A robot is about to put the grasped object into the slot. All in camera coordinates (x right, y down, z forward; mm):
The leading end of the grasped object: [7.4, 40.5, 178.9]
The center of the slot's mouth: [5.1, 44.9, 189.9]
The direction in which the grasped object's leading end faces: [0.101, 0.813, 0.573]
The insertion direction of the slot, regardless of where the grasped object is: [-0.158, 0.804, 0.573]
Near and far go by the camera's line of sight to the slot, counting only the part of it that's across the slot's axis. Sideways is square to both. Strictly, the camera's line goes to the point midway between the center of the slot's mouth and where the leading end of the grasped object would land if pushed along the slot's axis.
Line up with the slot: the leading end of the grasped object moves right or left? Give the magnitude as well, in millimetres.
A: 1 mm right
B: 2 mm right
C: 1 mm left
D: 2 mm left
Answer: D

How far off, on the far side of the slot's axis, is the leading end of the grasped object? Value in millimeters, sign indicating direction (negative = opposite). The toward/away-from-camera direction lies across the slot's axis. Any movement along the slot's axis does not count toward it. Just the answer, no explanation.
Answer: -6

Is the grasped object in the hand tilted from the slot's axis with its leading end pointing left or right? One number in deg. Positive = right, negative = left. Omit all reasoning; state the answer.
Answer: +15
